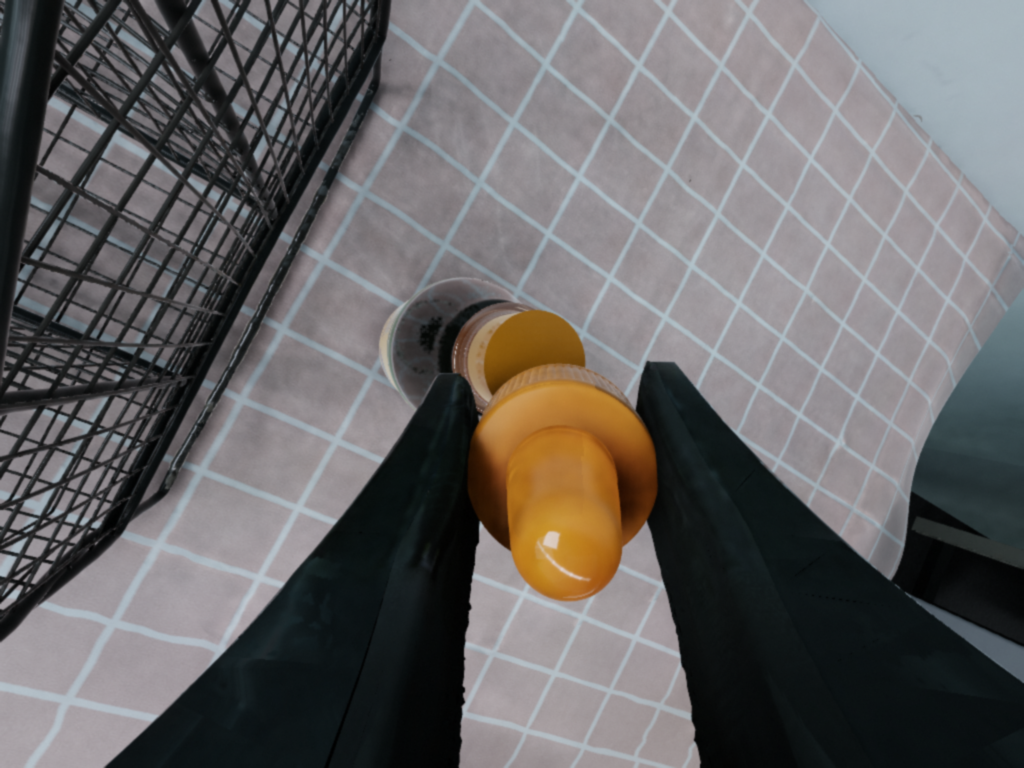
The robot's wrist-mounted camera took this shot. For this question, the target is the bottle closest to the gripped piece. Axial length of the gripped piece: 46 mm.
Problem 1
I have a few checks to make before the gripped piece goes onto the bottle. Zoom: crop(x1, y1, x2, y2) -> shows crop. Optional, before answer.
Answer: crop(410, 198, 980, 768)
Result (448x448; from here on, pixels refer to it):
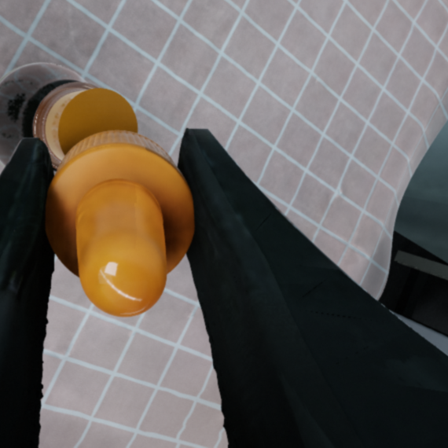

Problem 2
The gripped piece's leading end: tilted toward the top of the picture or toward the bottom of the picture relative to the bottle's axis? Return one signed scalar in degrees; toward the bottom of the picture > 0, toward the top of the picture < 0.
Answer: -9

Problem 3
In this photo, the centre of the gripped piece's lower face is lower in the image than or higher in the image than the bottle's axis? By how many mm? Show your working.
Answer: Leading end at (116, 193), bottle at (99, 131)
Gap along the axis ≈ 18.6 mm
Pushed straight on, it lands at (90, 180)
Its miss has a component of 48.9 px toward the bottom of the picture
Scale that way ≈ 3.38 px/mm
Offset = 48.9 / 3.38 = 14.5 mm
So: 14.5 mm lower

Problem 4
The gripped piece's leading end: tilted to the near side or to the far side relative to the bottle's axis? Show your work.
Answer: Leading end at (116, 193)
30 mm back along its center line: (119, 240)
If it were straight, that would be at (191, 232)
The difference has a component of 57.1 px to the near side
At about 5.07 px/mm, that's 57.1 / 5.07 = 11.3 mm
Its rear end leans asin(11.3 / 30) = 22° that way, so its leading end points to the far side
So: far side

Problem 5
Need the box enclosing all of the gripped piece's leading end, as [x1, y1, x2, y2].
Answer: [53, 130, 181, 255]

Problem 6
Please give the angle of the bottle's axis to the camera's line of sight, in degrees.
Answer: 22

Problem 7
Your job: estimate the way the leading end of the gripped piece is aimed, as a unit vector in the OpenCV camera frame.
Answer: [0.09, -0.12, 0.99]

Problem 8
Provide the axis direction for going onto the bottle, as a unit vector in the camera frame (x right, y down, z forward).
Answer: [-0.33, -0.09, 0.94]
